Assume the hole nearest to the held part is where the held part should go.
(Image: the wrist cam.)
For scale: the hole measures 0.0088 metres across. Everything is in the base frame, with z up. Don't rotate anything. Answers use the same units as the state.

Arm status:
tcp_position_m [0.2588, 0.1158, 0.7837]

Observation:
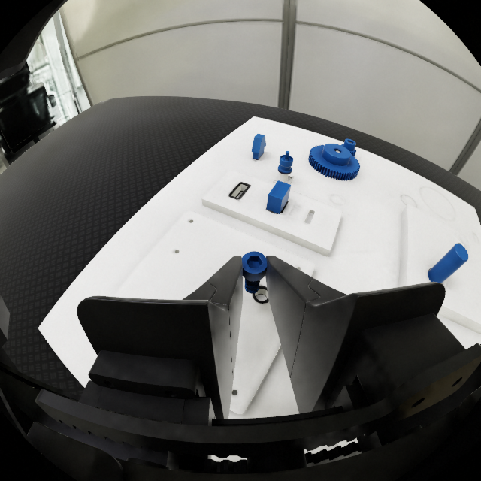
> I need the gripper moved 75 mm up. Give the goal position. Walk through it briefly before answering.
Now at [0.2588, 0.1158, 0.7837]
Move by [0.0000, 0.0000, 0.0750]
x: 0.2588 + 0.0000 = 0.2588
y: 0.1158 + 0.0000 = 0.1158
z: 0.7837 + 0.0750 = 0.8587
=> [0.2588, 0.1158, 0.8587]
